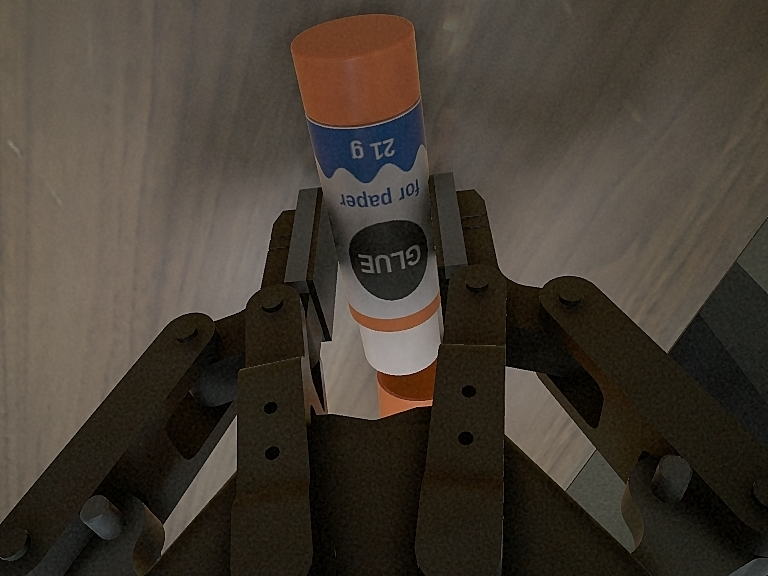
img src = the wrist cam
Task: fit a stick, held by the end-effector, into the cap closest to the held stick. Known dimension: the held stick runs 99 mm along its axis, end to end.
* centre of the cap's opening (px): (418, 373)
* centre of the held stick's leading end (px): (402, 346)
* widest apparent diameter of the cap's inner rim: 74 px
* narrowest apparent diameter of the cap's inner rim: 46 px
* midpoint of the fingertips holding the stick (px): (380, 222)
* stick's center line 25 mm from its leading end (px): (393, 287)
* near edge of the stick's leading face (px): (403, 375)
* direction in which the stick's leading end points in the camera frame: [0.13, 0.76, 0.63]
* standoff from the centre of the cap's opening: 13 mm
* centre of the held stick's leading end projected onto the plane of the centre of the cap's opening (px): (403, 379)
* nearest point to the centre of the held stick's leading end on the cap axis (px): (417, 341)
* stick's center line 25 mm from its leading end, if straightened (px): (400, 280)
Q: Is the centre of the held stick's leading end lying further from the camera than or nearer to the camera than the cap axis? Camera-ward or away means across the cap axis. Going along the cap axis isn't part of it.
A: nearer
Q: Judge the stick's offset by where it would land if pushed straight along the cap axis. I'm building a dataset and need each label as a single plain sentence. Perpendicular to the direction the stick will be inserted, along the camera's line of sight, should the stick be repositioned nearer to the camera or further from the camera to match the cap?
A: It should be repositioned further from the camera.
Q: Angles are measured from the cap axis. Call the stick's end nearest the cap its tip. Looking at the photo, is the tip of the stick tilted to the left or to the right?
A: To the right.
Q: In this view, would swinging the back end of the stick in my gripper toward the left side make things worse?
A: Yes
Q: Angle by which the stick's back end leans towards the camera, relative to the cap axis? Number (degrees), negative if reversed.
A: 9
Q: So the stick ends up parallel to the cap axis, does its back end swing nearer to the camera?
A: no
